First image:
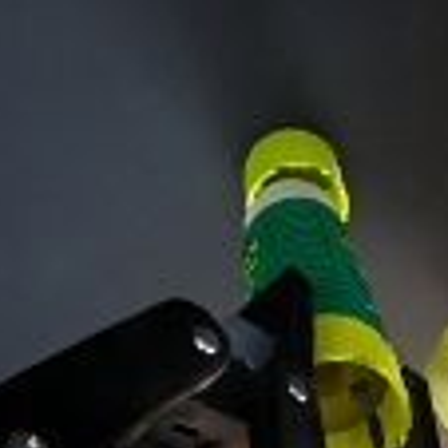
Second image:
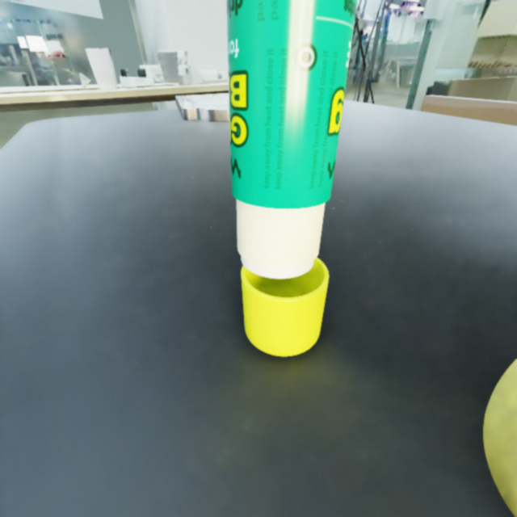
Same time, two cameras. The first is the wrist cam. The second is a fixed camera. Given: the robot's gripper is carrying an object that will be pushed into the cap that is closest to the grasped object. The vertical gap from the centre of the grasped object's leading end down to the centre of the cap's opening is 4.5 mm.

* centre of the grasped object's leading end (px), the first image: [289, 217]
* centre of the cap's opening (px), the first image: [297, 209]
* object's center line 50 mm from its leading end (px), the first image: [305, 289]
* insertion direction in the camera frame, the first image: [-0.07, -0.47, 0.88]
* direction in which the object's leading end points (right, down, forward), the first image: [-0.07, -0.37, 0.93]
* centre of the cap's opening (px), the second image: [284, 270]
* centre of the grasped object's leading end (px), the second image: [277, 260]
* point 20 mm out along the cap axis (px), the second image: [287, 219]
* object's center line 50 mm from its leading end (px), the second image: [286, 92]
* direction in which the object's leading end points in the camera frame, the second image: [-0.02, 0.88, 0.48]
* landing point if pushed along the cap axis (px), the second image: [276, 271]
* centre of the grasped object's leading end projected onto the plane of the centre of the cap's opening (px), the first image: [288, 211]

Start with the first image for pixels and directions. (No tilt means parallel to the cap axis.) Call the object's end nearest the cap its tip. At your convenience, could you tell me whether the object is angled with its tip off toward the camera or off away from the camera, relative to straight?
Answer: Away

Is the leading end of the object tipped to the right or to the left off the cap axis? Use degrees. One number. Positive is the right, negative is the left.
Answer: -1

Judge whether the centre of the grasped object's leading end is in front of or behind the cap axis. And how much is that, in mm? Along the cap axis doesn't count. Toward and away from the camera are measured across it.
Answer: 0 mm
